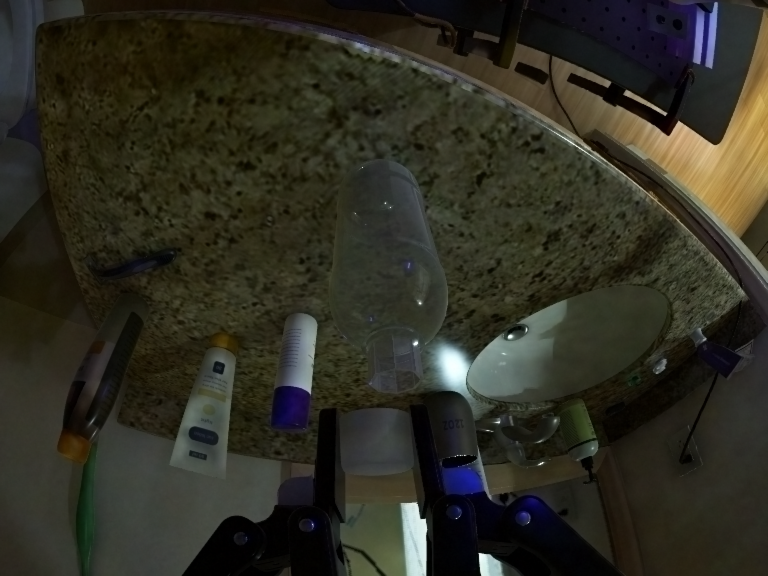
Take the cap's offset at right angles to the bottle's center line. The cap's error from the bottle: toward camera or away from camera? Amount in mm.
Toward camera, 2.7 mm.

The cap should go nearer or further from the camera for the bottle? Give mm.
Further, 2.7 mm.

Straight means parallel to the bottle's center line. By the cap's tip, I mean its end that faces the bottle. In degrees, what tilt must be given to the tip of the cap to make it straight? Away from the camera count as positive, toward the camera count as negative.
+2°

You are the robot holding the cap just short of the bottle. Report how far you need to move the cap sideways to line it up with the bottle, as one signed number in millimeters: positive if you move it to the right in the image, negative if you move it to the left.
+9.5 mm

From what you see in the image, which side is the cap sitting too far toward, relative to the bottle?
The left

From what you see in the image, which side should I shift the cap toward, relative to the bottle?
The right
